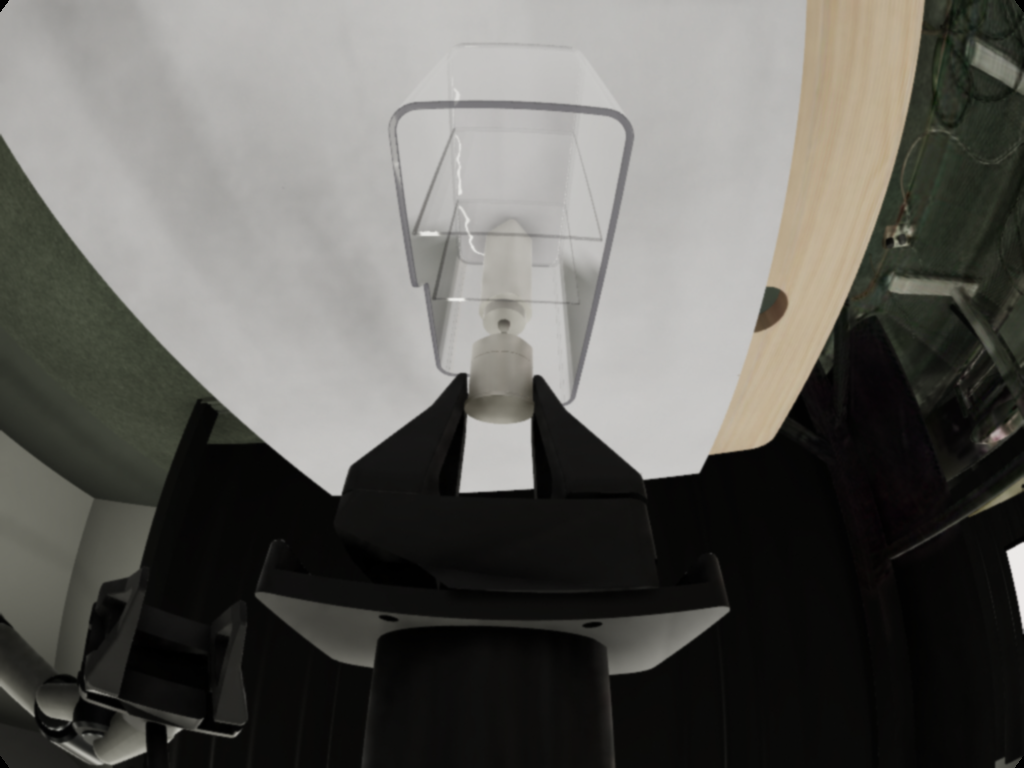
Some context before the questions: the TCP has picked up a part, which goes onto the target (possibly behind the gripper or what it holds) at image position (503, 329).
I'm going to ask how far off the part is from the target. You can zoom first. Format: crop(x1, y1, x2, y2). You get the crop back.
crop(440, 270, 610, 440)
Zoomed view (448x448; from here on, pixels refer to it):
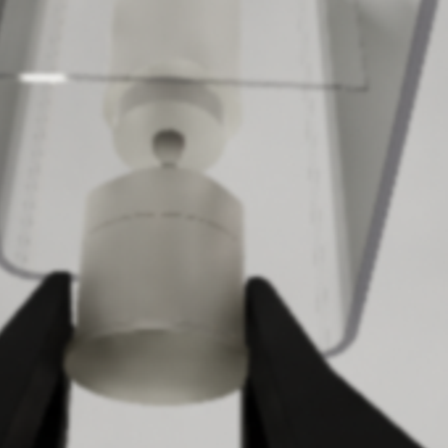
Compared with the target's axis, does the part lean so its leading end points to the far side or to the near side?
near side
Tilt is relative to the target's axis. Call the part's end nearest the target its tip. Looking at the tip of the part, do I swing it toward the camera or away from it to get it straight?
Away
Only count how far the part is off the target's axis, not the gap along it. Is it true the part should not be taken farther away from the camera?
No
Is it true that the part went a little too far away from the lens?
No
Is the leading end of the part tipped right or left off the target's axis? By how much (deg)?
0°
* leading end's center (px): [164, 210]
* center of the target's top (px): [168, 157]
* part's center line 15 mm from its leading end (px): [160, 299]
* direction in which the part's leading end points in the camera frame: [0.02, -0.89, 0.45]
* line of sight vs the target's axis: 47°
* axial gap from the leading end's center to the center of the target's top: 19.2 mm
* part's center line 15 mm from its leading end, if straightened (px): [160, 290]
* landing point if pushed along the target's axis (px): [168, 121]
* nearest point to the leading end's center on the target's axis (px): [164, 246]
